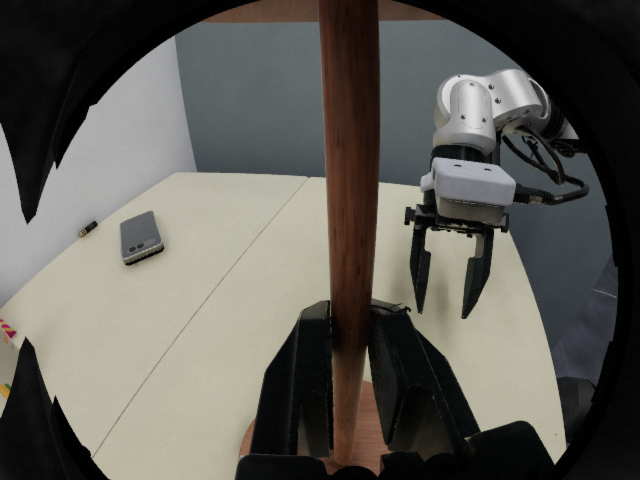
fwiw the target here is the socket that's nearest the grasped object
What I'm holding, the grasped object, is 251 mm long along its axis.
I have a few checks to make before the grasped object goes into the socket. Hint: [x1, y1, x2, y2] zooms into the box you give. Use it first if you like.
[290, 380, 390, 480]
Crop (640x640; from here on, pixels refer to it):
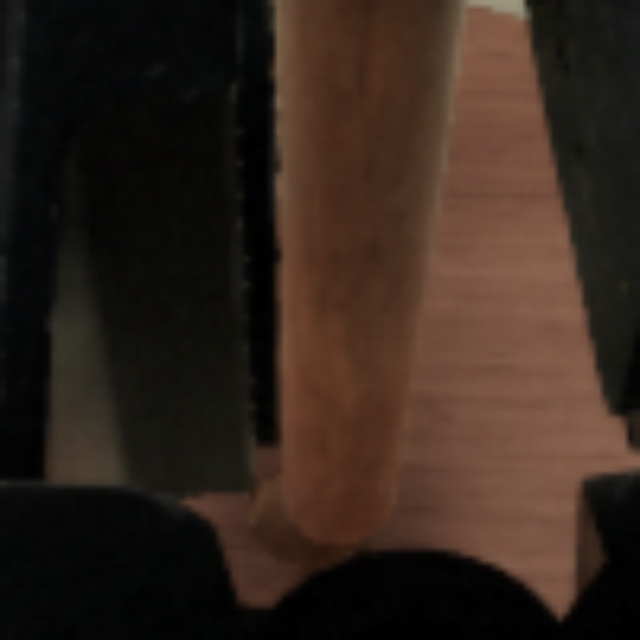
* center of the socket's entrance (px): x=308, y=514
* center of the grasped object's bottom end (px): x=340, y=498
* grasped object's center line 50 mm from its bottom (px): x=350, y=351
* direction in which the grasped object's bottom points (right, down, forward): [0.05, 0.85, 0.52]
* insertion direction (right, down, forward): [0.05, 0.83, 0.56]

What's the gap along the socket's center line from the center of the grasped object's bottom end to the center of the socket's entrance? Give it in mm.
Unclear when looking along the axis: probably 0 to 8 mm. A side view would help.
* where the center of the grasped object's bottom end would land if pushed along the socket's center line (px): x=339, y=503

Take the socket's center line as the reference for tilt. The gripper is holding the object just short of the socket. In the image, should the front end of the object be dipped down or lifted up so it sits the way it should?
up

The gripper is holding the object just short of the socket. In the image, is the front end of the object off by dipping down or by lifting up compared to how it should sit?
down

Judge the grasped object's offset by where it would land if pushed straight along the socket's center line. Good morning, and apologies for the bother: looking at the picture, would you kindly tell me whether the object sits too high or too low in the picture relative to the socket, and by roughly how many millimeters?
Too high, by 1.2 mm

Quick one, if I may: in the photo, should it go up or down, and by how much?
Down, 1.2 mm
